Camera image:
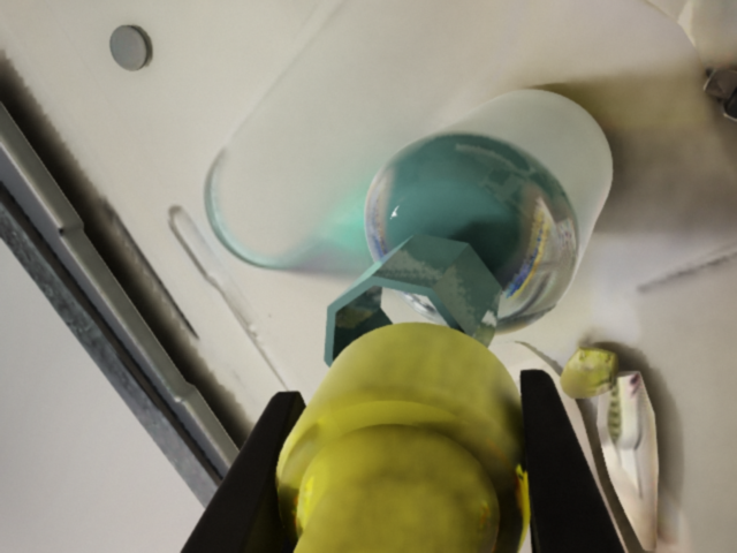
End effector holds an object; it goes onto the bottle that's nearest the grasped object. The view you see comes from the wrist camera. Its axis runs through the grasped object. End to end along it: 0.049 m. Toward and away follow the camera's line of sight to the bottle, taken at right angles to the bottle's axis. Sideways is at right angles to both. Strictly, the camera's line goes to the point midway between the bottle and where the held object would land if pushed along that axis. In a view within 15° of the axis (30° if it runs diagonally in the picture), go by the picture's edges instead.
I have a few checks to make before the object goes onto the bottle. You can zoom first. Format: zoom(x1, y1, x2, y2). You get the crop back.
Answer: zoom(220, 113, 660, 553)
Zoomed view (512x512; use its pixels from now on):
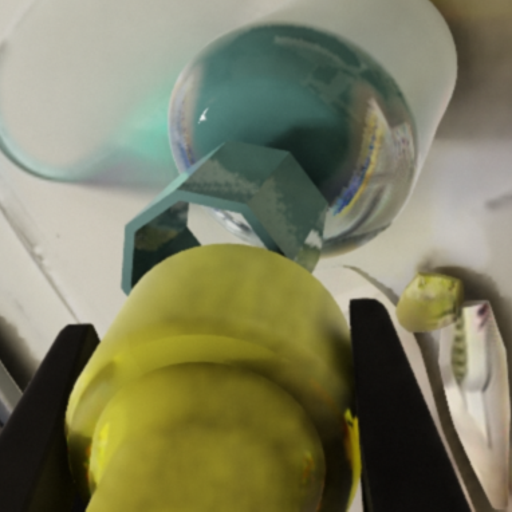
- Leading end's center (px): [233, 357]
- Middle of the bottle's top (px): [202, 276]
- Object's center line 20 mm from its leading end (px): [212, 439]
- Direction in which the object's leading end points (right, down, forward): [0.16, -0.23, 0.96]
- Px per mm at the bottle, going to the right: 7.9
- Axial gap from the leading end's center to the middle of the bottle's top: 9.1 mm
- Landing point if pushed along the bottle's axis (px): [254, 323]
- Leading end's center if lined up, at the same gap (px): [178, 307]

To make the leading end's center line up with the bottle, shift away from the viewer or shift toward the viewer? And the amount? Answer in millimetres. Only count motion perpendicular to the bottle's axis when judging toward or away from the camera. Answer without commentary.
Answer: Toward, 1.3 mm

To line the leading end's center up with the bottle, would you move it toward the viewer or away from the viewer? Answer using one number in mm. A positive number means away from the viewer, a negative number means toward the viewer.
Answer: -1.3

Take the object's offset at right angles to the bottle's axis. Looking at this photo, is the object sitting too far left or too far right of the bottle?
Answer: It's sitting too far right.

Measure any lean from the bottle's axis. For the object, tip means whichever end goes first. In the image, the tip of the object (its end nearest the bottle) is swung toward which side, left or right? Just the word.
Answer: left

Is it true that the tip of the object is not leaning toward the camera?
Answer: Yes

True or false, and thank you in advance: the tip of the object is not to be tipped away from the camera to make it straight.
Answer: True
